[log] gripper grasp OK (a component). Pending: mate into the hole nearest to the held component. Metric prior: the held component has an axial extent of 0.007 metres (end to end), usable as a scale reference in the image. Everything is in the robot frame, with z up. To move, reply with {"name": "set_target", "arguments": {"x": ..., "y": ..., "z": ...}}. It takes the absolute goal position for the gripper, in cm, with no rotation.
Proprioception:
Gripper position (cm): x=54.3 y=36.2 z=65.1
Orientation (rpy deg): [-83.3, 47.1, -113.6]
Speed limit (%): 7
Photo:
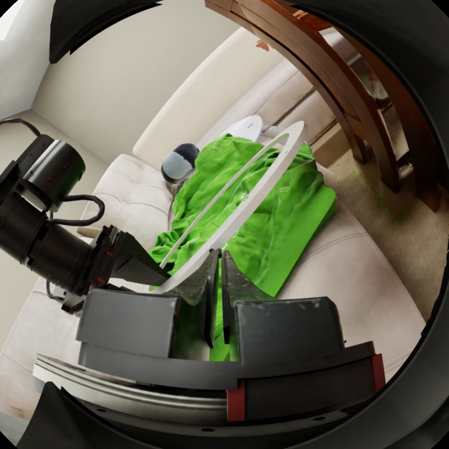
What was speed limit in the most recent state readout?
7%
